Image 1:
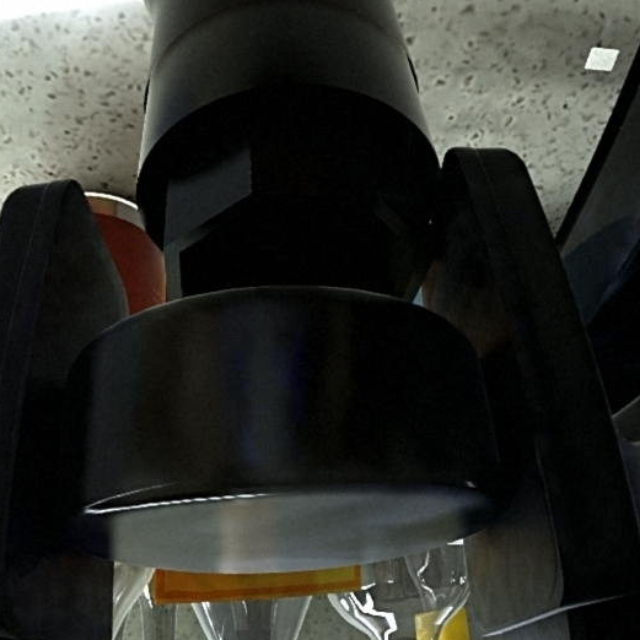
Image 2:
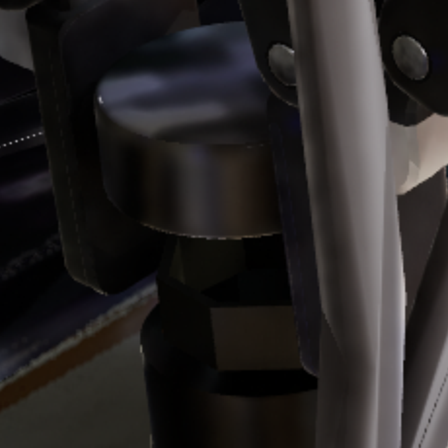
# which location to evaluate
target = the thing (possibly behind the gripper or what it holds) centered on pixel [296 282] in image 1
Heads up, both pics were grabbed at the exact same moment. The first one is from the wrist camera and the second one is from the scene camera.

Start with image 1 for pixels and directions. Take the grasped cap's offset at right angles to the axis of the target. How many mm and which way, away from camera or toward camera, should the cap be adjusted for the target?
4.8 mm away from the camera.
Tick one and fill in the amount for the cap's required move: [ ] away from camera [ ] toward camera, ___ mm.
Away from camera, 4.8 mm
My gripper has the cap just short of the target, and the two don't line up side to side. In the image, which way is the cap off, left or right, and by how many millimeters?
Left, 2.6 mm
